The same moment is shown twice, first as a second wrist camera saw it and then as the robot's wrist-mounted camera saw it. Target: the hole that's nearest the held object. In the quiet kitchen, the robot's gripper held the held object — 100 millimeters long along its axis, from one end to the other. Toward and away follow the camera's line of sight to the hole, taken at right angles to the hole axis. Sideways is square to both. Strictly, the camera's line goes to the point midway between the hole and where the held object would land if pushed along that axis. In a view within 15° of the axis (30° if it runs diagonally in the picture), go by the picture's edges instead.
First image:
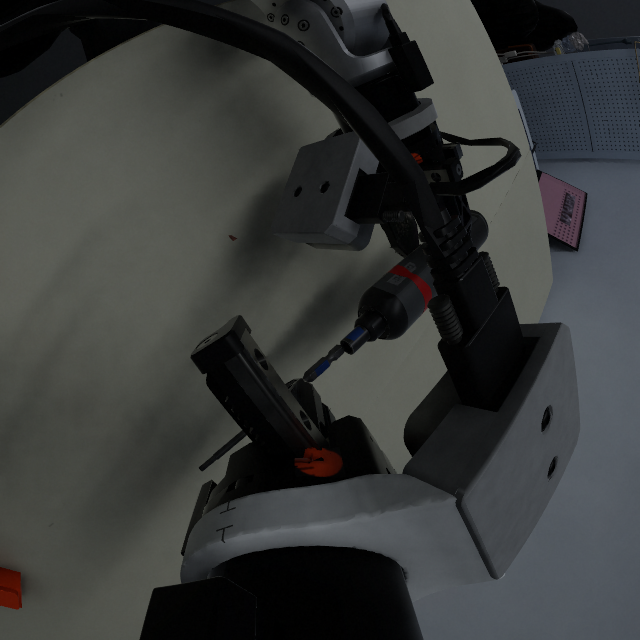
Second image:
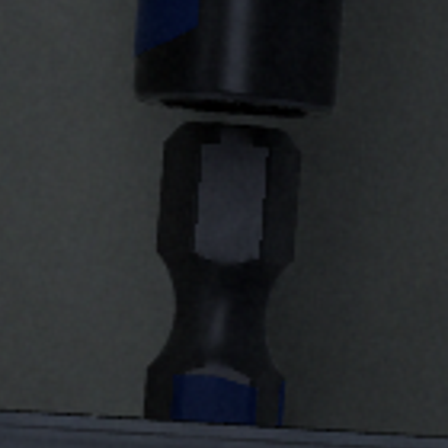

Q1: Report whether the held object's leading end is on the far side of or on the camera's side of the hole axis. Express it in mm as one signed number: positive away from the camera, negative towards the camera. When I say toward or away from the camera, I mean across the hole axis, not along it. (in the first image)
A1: 4.5
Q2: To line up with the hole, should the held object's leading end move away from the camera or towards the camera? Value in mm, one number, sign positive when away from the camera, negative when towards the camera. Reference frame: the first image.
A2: -4.5
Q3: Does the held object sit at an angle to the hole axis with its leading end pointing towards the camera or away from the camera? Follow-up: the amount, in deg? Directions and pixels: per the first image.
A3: towards, 1 degree
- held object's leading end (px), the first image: [341, 348]
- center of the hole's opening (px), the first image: [346, 347]
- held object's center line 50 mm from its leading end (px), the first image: [275, 406]
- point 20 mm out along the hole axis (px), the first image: [322, 370]
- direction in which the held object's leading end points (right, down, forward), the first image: [0.69, -0.56, 0.45]
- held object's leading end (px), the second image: [234, 125]
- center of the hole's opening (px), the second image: [234, 107]
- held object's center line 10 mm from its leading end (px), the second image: [219, 320]
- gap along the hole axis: 0.7 mm
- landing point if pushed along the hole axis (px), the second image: [235, 113]
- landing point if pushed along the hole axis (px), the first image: [341, 347]
